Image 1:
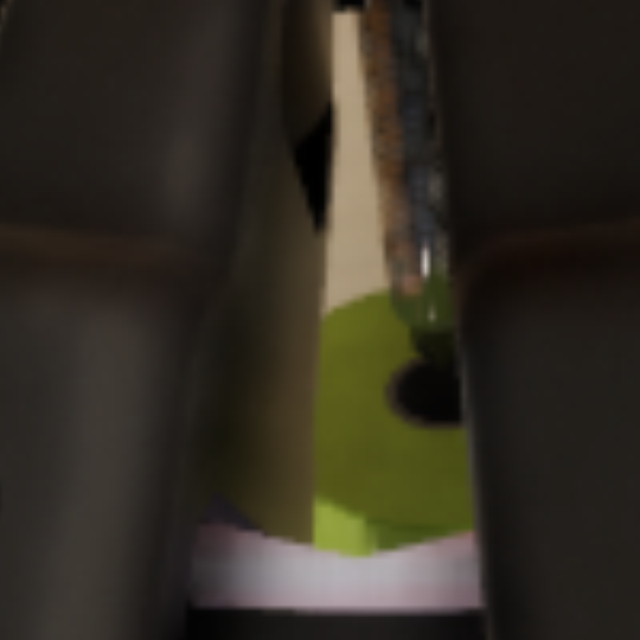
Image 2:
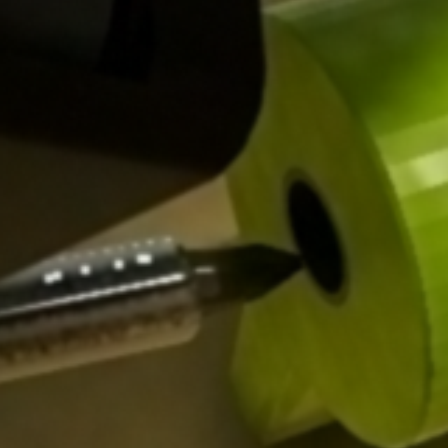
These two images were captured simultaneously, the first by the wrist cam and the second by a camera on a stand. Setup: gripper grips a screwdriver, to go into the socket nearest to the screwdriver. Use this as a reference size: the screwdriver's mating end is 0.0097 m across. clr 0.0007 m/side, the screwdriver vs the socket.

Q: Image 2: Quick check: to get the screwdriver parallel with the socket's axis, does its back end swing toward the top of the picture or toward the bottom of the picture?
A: Down
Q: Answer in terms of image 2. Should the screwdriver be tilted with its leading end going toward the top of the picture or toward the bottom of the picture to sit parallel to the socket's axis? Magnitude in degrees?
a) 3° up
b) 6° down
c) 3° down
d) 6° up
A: d
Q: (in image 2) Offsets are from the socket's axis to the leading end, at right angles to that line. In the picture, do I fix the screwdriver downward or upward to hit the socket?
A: Fix it upward in the picture.
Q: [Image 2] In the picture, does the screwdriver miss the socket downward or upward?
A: It misses downward in the picture.
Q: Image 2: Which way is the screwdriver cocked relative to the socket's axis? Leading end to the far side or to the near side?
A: Far side
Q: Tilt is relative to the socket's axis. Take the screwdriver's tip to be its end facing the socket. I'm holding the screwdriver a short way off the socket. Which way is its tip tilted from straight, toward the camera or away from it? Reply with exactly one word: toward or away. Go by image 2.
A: away
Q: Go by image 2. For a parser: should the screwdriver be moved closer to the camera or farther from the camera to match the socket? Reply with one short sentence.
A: It should be moved closer to the camera.
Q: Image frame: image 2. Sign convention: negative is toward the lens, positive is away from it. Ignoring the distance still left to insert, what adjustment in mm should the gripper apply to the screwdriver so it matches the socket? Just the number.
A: -1
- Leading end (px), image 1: (441, 366)
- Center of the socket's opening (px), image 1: (445, 389)
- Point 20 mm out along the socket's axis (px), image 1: (437, 256)
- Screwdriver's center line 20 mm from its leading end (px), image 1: (431, 251)
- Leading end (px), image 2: (300, 262)
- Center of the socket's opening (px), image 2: (315, 237)
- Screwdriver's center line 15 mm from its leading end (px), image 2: (151, 293)
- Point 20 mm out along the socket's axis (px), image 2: (112, 304)
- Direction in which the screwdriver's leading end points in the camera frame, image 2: [0.80, -0.23, 0.56]
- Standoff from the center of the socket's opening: 2 mm
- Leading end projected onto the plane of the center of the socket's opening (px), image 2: (317, 257)
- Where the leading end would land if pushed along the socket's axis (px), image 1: (442, 377)
